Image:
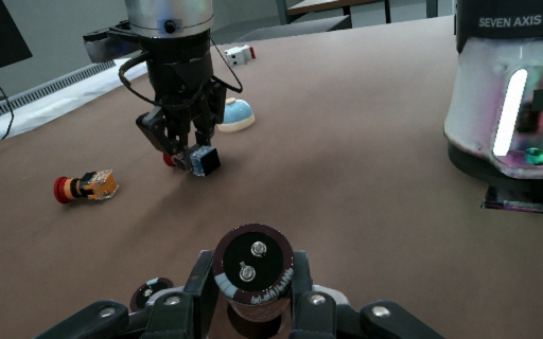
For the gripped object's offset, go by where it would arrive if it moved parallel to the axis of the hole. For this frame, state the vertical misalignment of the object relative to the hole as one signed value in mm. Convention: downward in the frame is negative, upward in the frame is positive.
+4 mm
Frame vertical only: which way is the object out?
Toward the top
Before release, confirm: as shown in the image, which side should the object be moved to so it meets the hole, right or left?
Right
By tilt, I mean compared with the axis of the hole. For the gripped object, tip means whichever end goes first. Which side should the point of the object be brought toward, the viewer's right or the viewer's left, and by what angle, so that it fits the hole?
The viewer's left, 8°
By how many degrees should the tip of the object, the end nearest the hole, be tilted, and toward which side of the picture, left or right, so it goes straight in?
8° to the left
